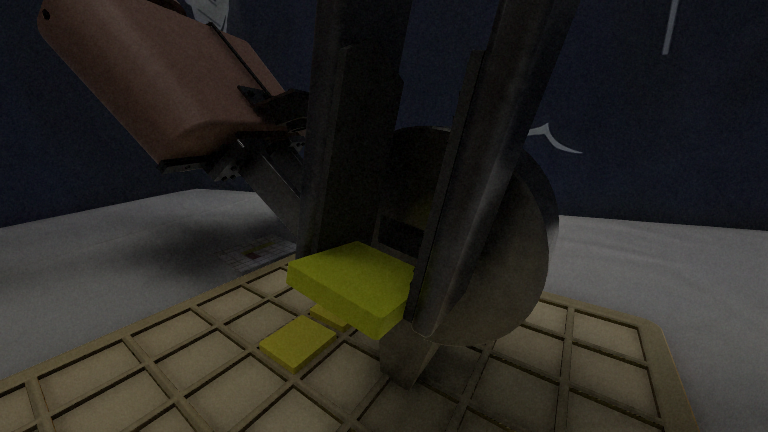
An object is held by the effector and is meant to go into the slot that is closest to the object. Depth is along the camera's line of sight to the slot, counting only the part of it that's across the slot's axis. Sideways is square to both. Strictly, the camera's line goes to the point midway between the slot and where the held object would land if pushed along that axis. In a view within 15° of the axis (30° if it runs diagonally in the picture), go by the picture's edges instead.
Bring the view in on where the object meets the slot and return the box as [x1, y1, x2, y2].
[260, 160, 490, 390]
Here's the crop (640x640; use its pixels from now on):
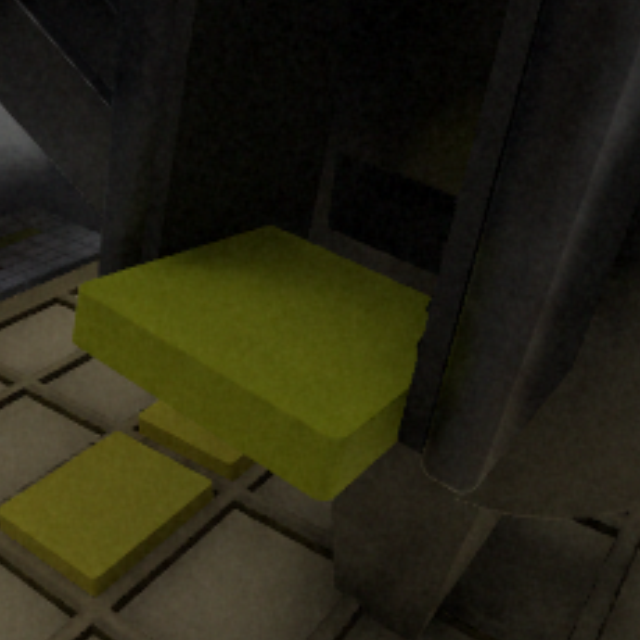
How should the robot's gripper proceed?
Swing the object's rear end 4° down in the image and 8° away from the camera, pivoting on its leading end. Then push it straight in.
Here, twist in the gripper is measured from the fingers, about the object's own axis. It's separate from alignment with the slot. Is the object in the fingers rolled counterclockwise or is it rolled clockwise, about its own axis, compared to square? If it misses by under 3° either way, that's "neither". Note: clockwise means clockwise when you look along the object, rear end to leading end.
neither
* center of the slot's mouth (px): [440, 234]
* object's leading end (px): [366, 292]
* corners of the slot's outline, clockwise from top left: [336, 151], [580, 242], [558, 328], [327, 227]
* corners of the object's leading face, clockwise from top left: [270, 223], [490, 322], [476, 371], [262, 266]
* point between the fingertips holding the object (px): [340, 322]
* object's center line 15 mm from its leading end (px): [273, 340]
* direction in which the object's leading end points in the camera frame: [0.53, -0.11, 0.84]
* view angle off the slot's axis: 35°
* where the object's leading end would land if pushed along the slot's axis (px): [443, 238]
